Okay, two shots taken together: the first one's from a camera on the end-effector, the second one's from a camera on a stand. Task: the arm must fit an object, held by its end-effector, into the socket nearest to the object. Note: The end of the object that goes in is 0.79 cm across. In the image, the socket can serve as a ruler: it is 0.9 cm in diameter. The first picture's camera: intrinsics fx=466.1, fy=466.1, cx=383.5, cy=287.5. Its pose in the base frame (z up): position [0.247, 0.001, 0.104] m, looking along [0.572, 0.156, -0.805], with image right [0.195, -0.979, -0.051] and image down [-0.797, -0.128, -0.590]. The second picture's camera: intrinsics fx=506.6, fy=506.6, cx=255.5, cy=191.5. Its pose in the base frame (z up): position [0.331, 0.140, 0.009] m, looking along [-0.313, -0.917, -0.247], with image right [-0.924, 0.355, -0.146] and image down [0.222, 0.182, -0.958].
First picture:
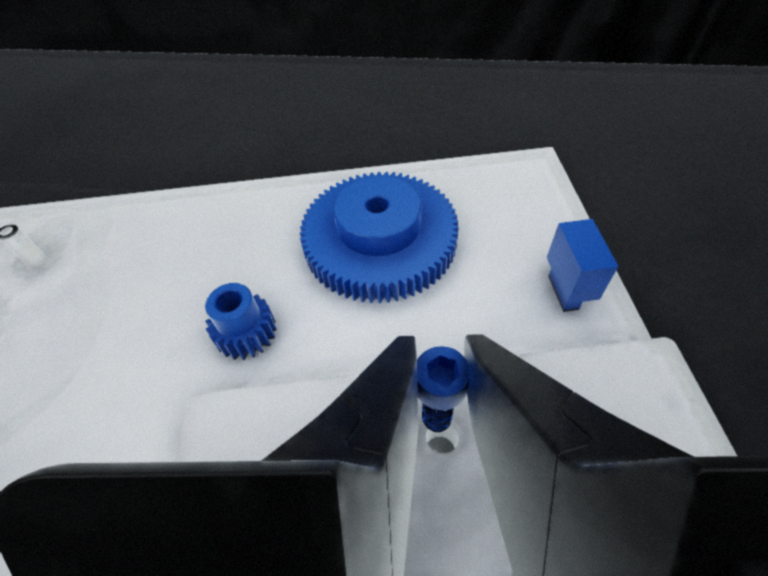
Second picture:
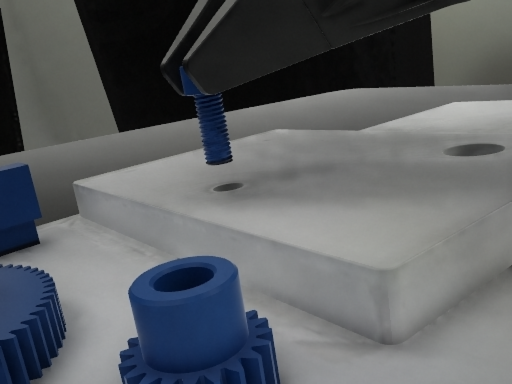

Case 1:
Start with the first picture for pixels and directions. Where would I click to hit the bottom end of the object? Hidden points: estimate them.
[436, 417]
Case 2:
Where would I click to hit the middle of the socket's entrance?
[442, 436]
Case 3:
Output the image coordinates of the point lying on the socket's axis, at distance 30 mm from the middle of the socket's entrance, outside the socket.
[449, 392]
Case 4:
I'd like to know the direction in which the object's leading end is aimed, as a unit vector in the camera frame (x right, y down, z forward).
[0.05, 0.60, 0.80]
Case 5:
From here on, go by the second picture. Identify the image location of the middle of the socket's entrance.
[228, 186]
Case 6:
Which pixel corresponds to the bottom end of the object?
[219, 162]
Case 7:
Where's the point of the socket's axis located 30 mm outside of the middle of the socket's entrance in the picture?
[211, 83]
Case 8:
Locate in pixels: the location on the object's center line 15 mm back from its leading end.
[210, 110]
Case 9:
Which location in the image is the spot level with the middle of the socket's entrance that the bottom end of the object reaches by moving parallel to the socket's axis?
[224, 189]
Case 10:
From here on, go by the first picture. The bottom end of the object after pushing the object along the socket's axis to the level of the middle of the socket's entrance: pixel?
[435, 428]
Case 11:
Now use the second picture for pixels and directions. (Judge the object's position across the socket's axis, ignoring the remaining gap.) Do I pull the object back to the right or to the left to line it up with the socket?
right
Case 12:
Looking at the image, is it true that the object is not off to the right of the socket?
Yes
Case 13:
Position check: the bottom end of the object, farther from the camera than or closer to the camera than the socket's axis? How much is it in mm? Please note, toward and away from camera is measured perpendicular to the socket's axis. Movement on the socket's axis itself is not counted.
Closer, 3 mm
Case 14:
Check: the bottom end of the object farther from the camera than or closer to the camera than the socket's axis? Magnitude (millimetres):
Closer, 3 mm
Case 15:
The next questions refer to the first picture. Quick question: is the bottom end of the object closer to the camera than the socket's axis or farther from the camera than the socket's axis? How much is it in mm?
Farther, 2 mm
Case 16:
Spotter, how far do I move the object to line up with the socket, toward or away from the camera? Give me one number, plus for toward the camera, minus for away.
+2 mm
